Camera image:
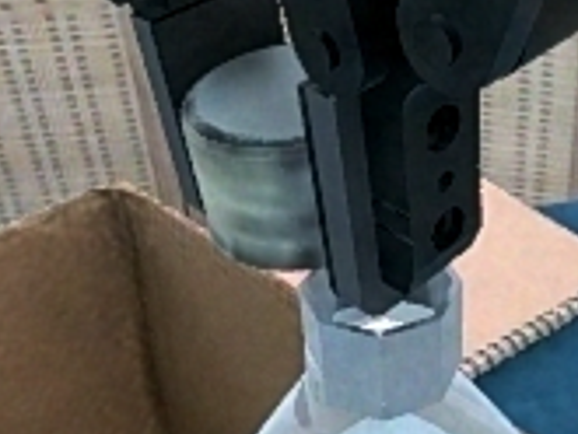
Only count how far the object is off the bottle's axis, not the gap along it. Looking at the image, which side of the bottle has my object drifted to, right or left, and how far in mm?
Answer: Left, 10.0 mm
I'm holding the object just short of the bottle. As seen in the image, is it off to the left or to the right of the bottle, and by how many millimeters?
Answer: To the left, 10.0 mm
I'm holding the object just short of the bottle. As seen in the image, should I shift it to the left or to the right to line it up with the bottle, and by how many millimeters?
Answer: To the right, 10.0 mm
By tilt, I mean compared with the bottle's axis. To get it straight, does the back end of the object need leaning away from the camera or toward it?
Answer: Away from the camera
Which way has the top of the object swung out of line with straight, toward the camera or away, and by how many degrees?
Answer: Toward the camera, 2.9°
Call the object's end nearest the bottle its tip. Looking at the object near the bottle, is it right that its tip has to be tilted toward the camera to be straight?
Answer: Yes
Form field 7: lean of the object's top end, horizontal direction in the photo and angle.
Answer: Left, 3.3°
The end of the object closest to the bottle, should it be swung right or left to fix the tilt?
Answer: It should be swung left.
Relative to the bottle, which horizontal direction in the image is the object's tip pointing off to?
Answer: Right
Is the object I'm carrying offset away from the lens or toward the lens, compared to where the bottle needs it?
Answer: It's offset away from the lens.
